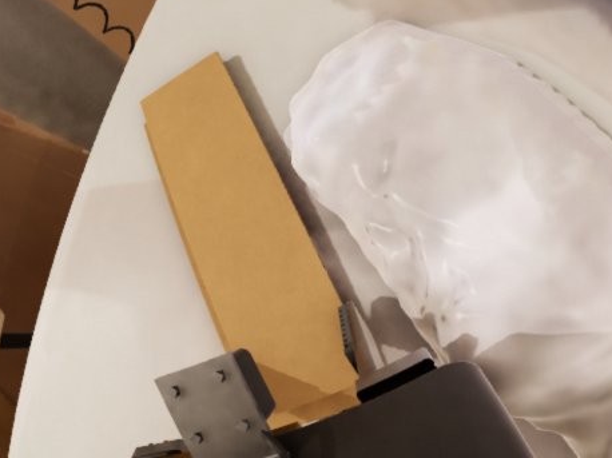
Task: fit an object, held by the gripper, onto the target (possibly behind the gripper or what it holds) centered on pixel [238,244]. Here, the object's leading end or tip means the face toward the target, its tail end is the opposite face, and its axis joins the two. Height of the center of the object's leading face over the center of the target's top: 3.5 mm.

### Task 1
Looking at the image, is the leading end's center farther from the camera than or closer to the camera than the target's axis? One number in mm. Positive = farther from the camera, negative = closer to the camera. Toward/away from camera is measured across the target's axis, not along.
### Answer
+2.8
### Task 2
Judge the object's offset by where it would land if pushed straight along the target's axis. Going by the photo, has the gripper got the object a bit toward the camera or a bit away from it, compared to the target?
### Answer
A bit away from the camera, 2.8 mm.
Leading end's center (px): (237, 219)
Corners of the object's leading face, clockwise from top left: (142, 103), (218, 52), (376, 374), (263, 416)
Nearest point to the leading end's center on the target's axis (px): (235, 243)
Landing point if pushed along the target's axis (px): (240, 220)
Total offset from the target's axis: 13.3 mm
